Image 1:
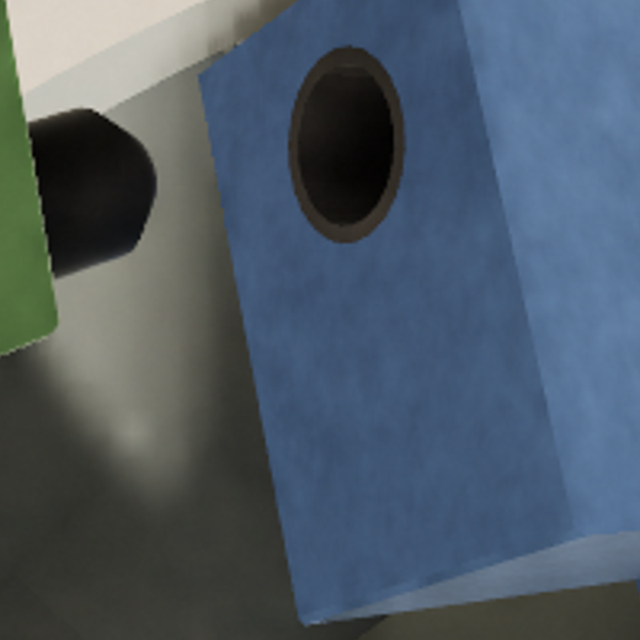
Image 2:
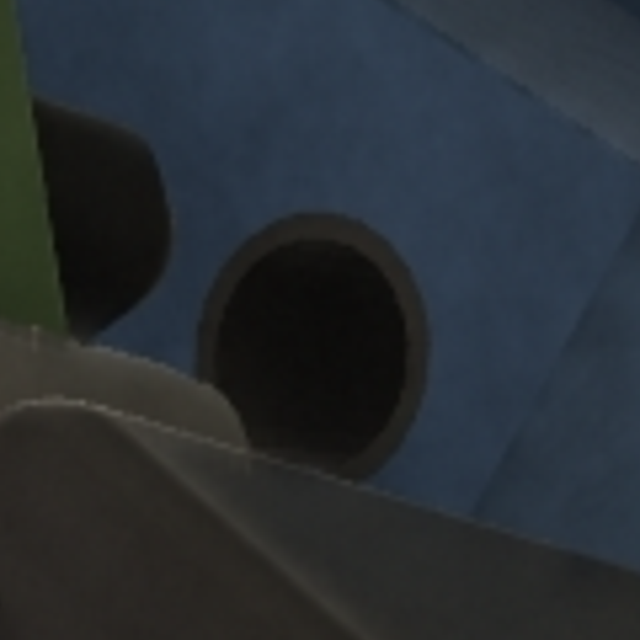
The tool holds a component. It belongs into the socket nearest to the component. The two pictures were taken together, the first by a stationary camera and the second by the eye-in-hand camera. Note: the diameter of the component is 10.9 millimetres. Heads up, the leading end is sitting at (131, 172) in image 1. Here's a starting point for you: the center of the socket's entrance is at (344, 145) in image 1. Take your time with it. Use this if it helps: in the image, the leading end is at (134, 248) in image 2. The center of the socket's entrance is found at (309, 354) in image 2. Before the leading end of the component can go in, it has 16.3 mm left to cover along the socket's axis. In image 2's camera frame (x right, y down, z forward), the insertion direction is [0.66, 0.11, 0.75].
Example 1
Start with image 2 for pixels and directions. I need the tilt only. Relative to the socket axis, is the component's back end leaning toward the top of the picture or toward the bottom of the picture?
up
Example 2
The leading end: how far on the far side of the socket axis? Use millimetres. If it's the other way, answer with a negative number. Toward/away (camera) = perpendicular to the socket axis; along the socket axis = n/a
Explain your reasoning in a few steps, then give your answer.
Image 2: leading end at (134, 248), socket at (309, 354)
Image 1: leading end at (131, 172), socket at (344, 145)
Let g be the gap along the axis, d the offset away from image 2's camera, and s the offset downward in image 2
s ≈ -4.1 mm
In image 2 it looks 8.8 mm out along the axis: 0.58 g + 0.81 d + 0.01 s = 8.8
In image 1 it looks 15.2 mm out along the axis: 0.81 g - 0.43 d - 0.41 s = 15.2
Solving: g = 16.3 mm, d = -0.8 mm
Answer: -0.8
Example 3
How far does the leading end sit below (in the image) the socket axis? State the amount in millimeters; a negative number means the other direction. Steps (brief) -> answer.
Leading end at (134, 248), socket at (309, 354)
Gap along the axis ≈ 16.3 mm
Pushed straight in, it lands at (333, 277)
Its miss has a component of 79.8 px toward the top of the picture
Scale that way ≈ 19.65 px/mm
Offset = 79.8 / 19.65 = 4.1 mm
Answer: -4.1
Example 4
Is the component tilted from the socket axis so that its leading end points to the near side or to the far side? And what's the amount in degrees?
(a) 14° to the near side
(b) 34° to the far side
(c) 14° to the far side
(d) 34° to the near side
a
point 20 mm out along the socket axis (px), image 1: (110, 138)
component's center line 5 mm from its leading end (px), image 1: (74, 190)
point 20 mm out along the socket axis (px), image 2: (60, 325)
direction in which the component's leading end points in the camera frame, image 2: [0.80, 0.26, 0.55]
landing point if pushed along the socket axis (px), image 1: (316, 175)
